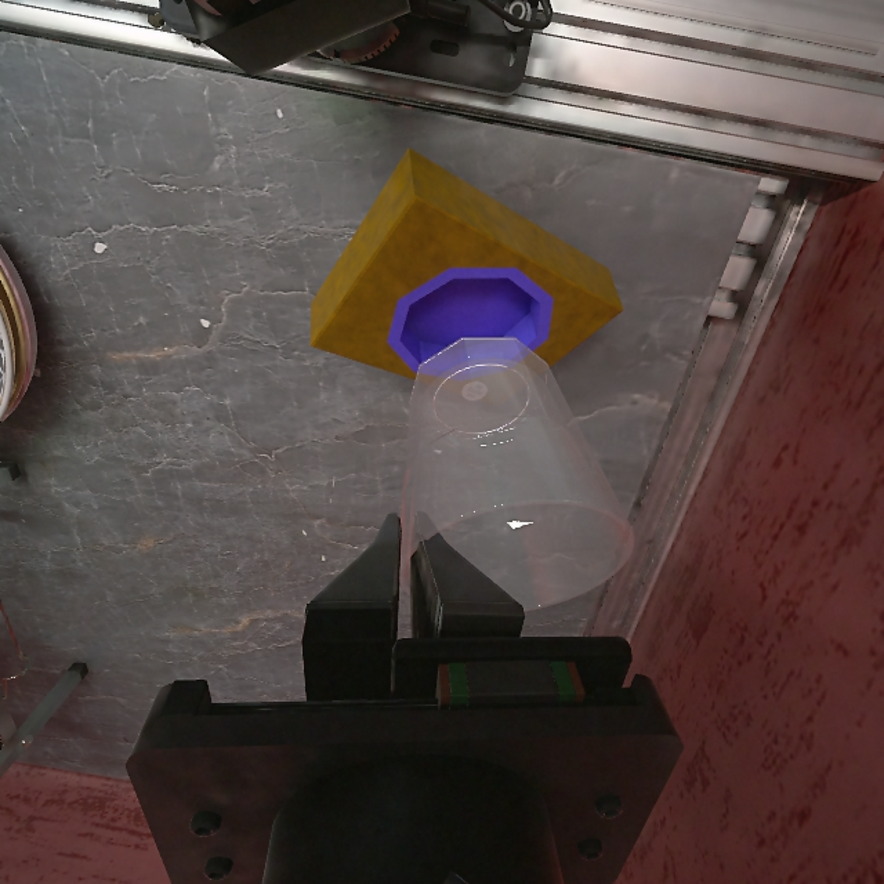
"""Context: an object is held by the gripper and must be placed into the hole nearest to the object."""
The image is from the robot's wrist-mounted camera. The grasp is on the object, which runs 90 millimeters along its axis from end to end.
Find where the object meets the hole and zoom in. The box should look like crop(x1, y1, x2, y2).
crop(290, 200, 800, 710)
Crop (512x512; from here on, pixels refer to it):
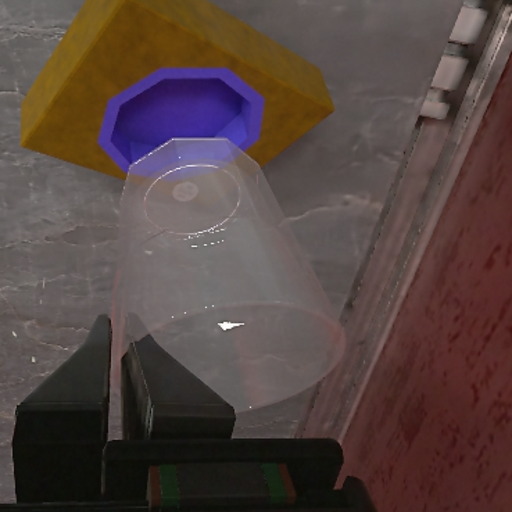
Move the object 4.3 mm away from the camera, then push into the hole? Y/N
No. Tilt the object's back end 11 deg away from the camera, pivoting on its leading end. Then make that move, and guide it straight in.
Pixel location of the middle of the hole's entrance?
(181, 130)
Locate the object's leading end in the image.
(190, 190)
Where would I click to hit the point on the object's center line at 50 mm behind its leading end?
(207, 277)
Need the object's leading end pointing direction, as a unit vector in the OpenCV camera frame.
[-0.10, -0.76, 0.65]
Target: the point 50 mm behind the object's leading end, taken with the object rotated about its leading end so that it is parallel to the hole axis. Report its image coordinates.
(206, 289)
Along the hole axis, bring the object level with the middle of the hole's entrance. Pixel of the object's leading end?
(179, 125)
